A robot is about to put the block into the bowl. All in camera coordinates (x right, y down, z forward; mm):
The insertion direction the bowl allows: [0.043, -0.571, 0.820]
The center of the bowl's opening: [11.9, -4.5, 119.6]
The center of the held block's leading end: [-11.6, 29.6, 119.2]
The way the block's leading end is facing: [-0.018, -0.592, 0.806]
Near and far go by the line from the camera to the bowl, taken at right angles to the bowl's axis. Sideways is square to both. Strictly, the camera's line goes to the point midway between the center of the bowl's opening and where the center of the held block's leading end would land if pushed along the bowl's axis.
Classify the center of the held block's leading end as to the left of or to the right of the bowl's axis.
left
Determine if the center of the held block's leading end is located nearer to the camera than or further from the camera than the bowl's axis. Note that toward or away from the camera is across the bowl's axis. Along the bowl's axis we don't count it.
further
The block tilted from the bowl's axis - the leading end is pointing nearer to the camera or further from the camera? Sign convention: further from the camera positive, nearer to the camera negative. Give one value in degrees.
-1
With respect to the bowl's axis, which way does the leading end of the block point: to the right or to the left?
left
